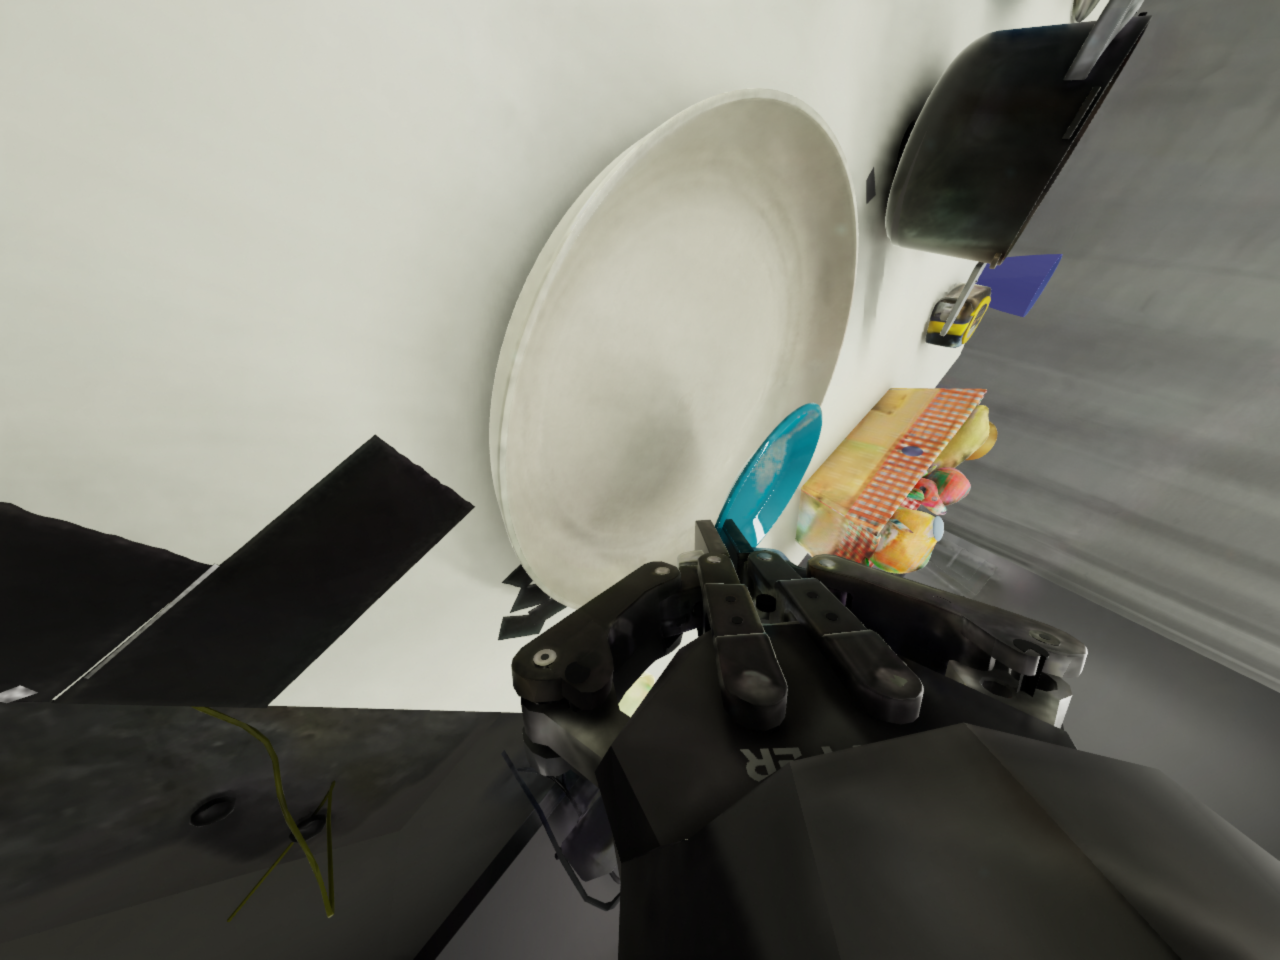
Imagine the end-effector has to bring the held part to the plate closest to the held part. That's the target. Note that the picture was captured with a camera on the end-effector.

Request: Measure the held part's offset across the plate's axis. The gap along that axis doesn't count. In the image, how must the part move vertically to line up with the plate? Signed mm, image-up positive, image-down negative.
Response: +22.5 mm

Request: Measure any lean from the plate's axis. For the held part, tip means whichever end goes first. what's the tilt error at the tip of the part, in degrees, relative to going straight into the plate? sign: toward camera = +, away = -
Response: +5°

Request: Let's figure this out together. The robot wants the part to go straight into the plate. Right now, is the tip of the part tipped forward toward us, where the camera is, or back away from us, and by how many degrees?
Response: Forward toward us, 5 degrees.

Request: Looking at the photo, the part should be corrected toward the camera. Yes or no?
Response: Yes

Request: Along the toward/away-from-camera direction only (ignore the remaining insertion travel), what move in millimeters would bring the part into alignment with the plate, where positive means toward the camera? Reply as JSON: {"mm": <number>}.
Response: {"mm": 9.1}
